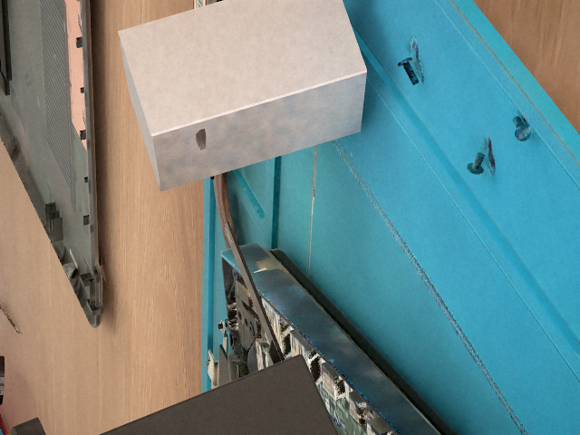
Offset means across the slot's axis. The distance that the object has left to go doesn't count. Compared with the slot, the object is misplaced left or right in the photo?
Left

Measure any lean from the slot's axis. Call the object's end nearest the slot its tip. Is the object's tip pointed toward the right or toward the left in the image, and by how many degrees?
Toward the left, 3°

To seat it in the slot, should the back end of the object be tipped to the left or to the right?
left

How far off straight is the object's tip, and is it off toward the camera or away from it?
5°, toward the camera

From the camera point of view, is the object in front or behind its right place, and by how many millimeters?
In front, 1.8 mm

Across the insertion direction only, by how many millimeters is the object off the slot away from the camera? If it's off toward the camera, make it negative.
-1.8 mm
